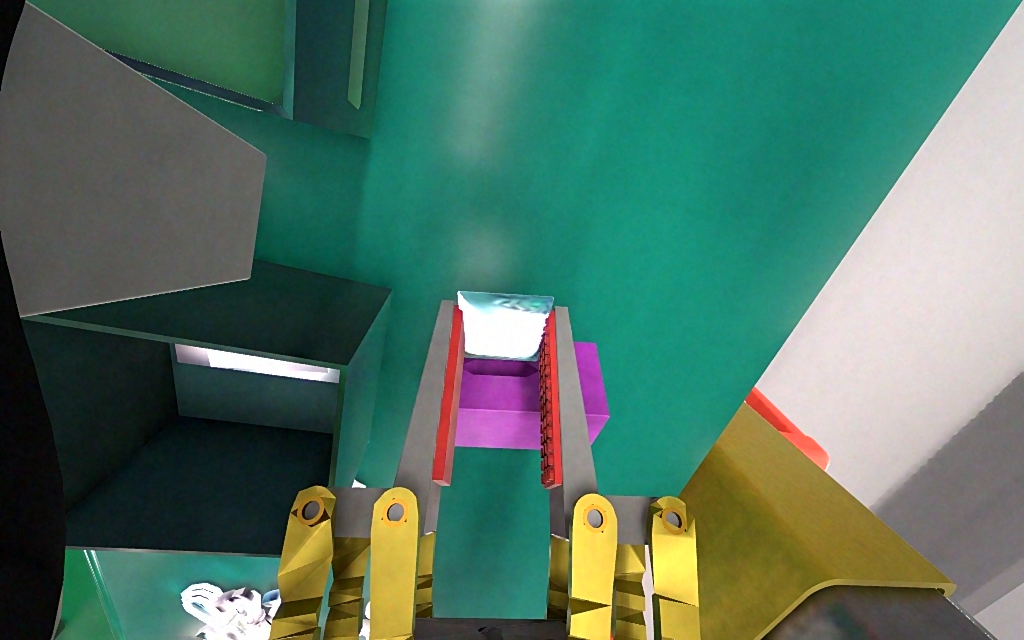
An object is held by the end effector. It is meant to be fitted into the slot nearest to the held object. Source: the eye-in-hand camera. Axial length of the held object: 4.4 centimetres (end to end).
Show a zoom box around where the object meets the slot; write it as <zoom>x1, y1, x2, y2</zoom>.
<zoom>420, 270, 560, 410</zoom>
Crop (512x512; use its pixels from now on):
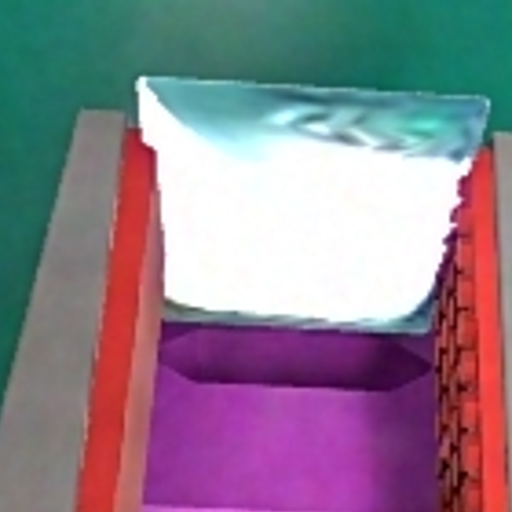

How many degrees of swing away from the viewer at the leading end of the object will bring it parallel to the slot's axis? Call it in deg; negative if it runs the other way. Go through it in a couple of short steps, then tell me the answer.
Leading end at [295, 325]
30 mm back along its center line: [307, 179]
If it were straight, that would be at [308, 156]
The difference has a component of 22.7 px toward the viewer
At about 7.38 px/mm, that's 22.7 / 7.38 = 3.1 mm
Its rear end leans asin(3.1 / 30) = 6° that way, so its leading end points away from the viewer
Final answer: -6

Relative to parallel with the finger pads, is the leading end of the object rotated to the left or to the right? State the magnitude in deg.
0°

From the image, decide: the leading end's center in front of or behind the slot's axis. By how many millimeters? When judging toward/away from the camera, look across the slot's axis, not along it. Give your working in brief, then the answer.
Leading end at [295, 325], slot at [292, 360]
Gap along the axis ≈ 1.6 mm
Pushed straight in, it lands at [294, 332]
Its miss has a component of 27.8 px away from the viewer
Scale that way ≈ 7.01 px/mm
Offset = 27.8 / 7.01 = 4.0 mm
Final answer: Behind, 4.0 mm

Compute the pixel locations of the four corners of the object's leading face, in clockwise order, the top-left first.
[162, 313], [428, 327], [428, 336], [161, 322]

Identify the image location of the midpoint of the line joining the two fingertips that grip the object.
[304, 206]

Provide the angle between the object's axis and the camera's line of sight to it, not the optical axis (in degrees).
29°

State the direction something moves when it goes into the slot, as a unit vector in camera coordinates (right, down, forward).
[-0.07, 0.66, 0.75]
